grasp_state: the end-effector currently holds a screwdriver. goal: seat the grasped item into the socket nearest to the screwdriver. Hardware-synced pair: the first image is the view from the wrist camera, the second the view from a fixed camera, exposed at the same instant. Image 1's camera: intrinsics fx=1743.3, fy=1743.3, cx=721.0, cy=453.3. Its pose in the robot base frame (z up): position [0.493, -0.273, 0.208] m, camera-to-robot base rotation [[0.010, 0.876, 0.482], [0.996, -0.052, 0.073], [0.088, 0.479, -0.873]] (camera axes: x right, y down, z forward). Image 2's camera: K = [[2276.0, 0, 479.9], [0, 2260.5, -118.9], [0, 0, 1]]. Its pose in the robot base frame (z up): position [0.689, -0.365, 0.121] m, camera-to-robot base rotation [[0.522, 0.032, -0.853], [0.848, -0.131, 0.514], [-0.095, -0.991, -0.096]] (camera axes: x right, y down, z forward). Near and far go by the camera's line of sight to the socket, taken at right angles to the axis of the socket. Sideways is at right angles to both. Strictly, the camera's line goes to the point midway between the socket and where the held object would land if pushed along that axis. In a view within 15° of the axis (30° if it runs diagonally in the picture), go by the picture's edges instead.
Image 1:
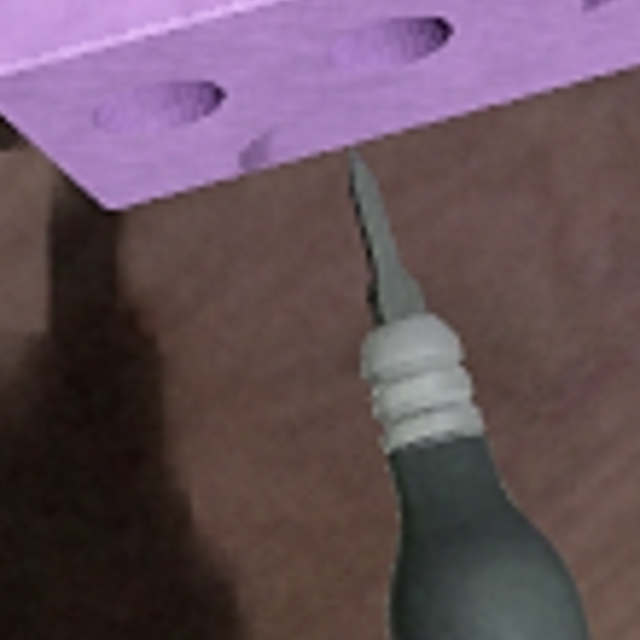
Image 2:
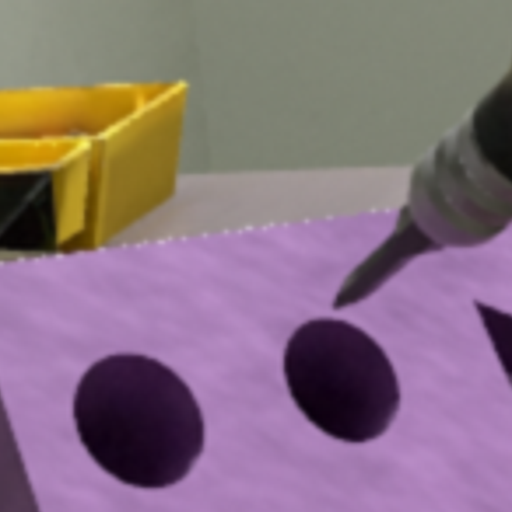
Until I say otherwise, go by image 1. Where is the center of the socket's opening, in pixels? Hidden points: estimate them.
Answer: (389, 45)
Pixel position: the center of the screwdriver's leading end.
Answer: (352, 149)
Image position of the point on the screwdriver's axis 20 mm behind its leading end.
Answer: (420, 389)
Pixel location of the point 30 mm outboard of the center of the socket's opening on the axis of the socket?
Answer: (492, 395)
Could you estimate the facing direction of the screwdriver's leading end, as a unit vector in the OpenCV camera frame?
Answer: [-0.29, -0.95, 0.11]
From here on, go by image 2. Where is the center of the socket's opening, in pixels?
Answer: (342, 379)
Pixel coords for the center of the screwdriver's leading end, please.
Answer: (335, 306)
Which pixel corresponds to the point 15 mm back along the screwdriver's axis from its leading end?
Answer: (443, 210)
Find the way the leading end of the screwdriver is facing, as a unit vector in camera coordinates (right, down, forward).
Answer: [-0.55, 0.57, 0.61]
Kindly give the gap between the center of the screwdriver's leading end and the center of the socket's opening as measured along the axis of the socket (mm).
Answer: 8.5
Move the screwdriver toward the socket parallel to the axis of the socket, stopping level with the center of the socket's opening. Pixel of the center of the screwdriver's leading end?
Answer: (279, 356)
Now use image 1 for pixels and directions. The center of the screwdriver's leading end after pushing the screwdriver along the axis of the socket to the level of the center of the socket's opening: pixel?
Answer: (323, 49)
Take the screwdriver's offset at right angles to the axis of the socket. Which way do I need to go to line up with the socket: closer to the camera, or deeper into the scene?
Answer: Deeper into the scene.
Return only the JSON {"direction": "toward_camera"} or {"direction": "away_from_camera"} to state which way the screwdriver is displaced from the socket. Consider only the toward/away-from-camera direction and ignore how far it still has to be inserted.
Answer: {"direction": "toward_camera"}
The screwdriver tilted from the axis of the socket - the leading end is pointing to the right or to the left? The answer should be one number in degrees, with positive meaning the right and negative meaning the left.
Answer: 0
